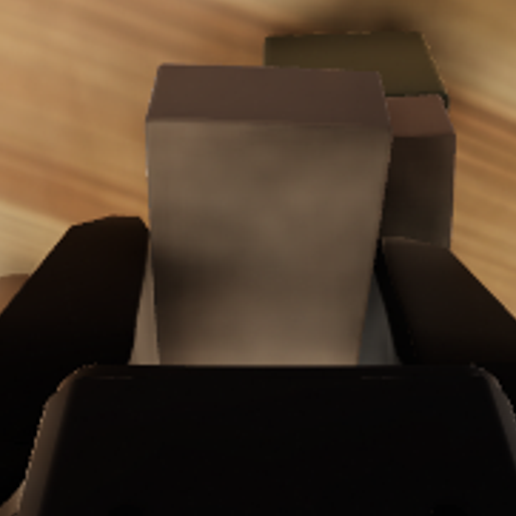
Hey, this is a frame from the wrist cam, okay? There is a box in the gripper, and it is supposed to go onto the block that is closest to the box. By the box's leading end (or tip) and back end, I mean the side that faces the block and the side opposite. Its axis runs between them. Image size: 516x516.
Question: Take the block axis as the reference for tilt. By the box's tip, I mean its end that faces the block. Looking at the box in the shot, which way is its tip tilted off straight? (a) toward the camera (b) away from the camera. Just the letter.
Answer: a

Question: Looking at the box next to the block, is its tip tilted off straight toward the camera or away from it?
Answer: Its tip is tilted off toward the camera.

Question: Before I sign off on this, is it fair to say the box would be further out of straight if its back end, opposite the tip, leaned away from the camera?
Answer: Yes

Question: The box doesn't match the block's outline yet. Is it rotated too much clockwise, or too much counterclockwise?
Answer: It's rotated too much clockwise.

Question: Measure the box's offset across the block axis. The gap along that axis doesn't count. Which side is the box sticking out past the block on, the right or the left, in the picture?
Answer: left
